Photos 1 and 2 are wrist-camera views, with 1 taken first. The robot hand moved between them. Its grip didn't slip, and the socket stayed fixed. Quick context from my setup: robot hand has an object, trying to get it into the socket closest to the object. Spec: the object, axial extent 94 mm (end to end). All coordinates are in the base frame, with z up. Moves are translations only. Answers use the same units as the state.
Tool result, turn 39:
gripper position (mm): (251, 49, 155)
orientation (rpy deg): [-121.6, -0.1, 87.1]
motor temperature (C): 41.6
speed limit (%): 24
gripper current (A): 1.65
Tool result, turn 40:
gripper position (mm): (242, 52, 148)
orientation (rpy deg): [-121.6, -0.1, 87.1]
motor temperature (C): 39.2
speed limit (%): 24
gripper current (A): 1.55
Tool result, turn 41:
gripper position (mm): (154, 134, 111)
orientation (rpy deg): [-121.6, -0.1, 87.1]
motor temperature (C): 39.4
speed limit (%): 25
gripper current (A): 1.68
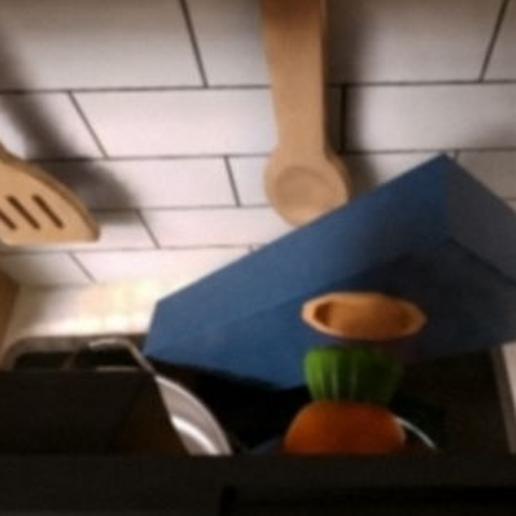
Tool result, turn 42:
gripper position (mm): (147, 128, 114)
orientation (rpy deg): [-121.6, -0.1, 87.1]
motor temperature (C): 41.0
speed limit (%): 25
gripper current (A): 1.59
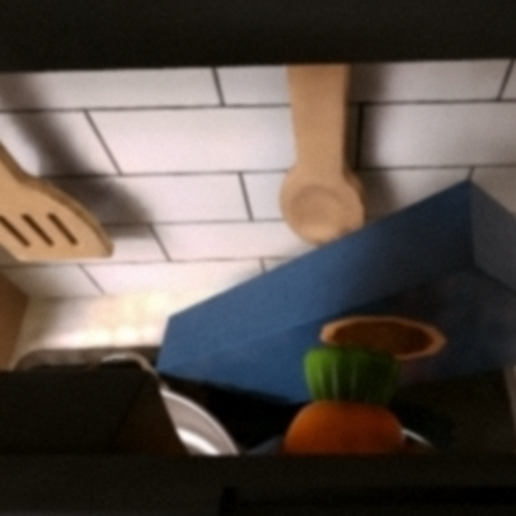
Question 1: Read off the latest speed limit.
25%
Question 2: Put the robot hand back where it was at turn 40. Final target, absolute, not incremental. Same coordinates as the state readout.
(242, 52, 148)
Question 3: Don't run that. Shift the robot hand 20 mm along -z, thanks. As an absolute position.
(147, 128, 94)
